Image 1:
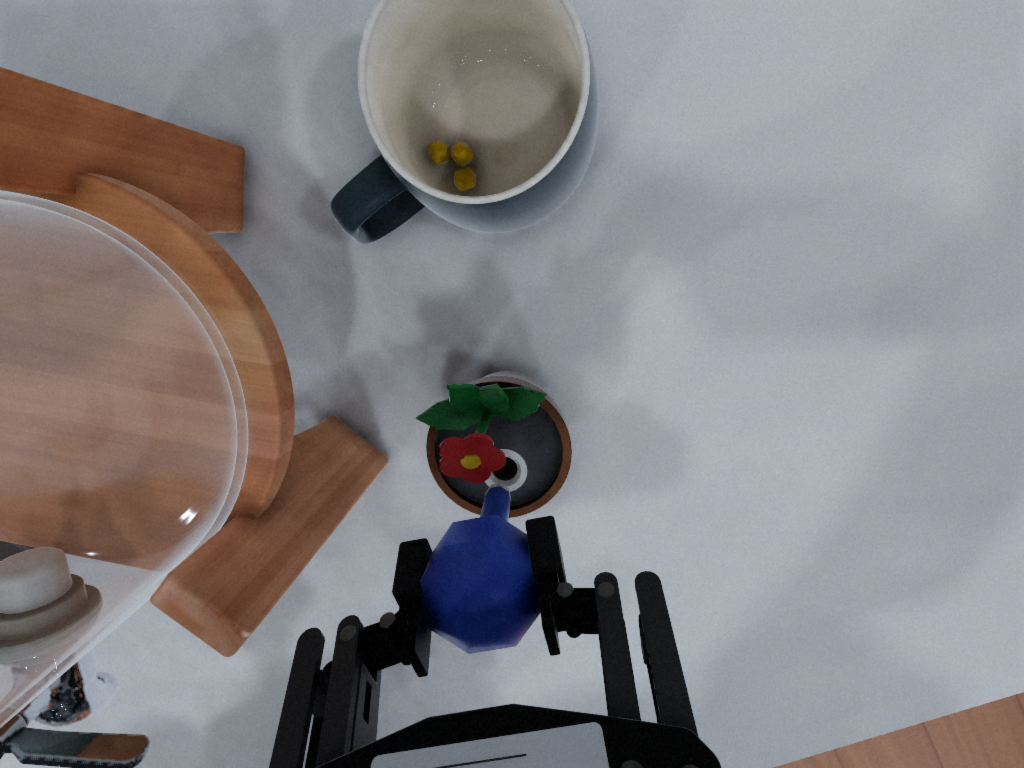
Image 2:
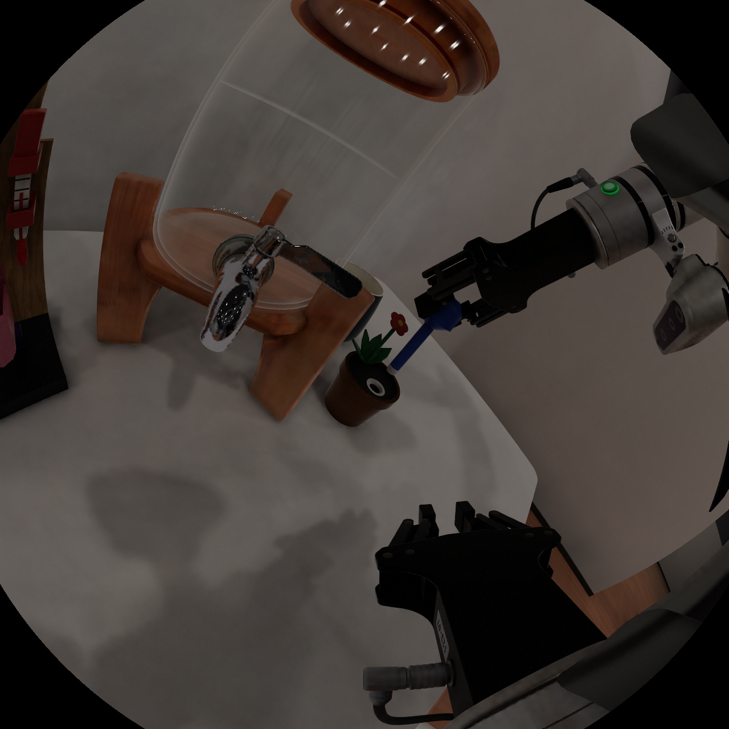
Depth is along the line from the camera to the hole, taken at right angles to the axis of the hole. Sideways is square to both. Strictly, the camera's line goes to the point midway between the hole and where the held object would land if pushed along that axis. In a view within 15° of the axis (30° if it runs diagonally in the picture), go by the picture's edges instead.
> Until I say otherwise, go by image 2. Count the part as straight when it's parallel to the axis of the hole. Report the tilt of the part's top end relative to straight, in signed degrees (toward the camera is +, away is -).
-6°
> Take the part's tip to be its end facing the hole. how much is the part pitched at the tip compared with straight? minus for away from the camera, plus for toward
+6°
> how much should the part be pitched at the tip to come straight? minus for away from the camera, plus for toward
-6°
